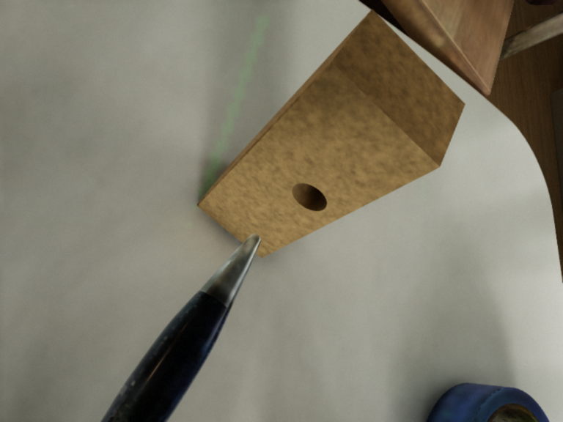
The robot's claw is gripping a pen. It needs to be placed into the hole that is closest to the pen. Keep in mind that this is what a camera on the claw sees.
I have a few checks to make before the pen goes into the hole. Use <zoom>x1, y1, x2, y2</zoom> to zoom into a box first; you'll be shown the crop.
<zoom>50, 70, 370, 390</zoom>
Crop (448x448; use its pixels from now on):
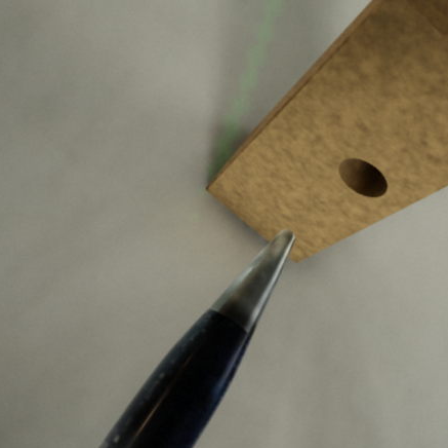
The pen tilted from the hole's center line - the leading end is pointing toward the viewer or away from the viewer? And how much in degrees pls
6° toward
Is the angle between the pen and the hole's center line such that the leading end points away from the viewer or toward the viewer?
toward
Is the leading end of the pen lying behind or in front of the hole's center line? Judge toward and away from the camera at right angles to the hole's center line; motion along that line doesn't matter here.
in front
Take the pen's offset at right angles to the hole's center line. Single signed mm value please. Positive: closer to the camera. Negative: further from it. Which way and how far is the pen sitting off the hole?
14
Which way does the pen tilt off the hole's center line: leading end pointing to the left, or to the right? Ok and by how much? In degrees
0°
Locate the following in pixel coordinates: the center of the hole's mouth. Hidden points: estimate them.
(362, 178)
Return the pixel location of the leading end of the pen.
(289, 232)
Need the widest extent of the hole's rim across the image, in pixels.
54
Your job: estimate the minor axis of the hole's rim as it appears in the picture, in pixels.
31
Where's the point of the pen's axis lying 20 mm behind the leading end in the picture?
(224, 330)
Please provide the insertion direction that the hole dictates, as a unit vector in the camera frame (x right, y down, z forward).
[0.46, -0.71, 0.53]
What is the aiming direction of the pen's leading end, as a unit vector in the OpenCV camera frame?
[0.49, -0.75, 0.44]
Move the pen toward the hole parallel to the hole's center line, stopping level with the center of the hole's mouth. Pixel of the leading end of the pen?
(359, 128)
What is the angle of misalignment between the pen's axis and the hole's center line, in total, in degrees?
6
